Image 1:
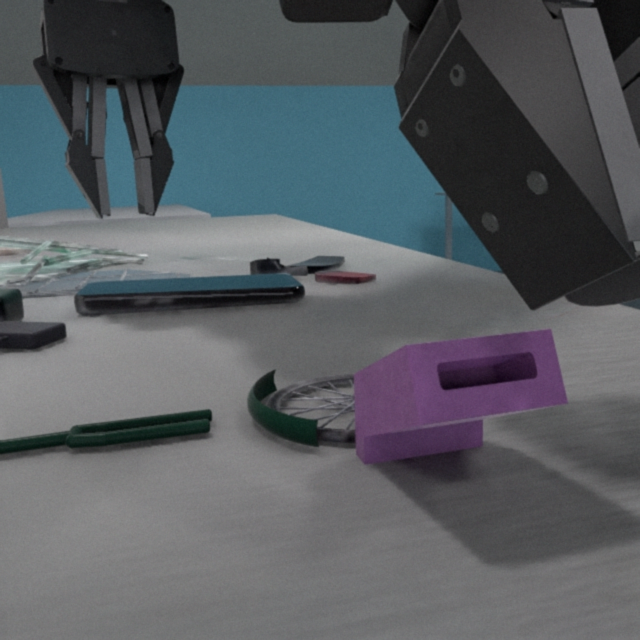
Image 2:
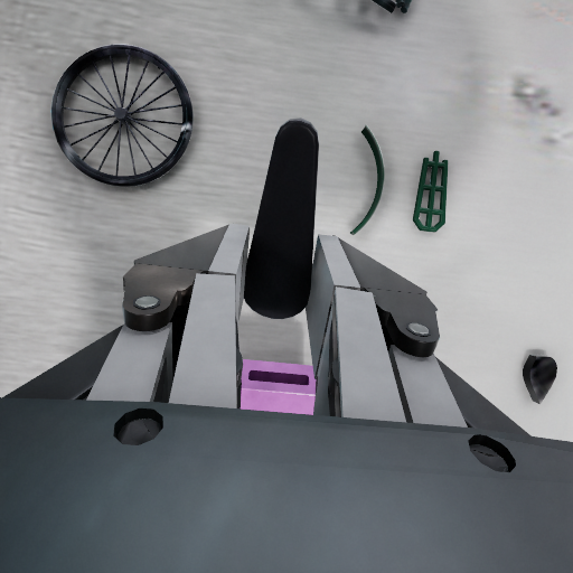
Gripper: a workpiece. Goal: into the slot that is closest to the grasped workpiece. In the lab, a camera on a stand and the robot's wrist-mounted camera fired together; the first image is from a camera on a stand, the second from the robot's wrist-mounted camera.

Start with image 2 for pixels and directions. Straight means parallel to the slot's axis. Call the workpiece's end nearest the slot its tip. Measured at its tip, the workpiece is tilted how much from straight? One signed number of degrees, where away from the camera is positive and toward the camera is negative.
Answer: +12°
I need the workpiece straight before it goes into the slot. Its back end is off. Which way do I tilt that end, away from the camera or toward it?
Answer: Away from the camera.
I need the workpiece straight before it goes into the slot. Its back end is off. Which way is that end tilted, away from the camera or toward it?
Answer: Toward the camera.
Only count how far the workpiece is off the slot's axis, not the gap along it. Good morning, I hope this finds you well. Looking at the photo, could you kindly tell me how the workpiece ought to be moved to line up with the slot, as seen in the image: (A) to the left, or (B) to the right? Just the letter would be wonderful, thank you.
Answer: B
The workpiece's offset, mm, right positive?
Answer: -5.2 mm
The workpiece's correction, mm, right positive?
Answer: 5.2 mm
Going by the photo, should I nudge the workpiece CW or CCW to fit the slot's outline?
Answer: Nudge it 4° CCW.
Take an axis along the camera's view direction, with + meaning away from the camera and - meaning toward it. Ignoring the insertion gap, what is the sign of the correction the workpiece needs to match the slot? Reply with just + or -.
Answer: +
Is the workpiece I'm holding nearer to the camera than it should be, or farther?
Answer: It's nearer than it should be.
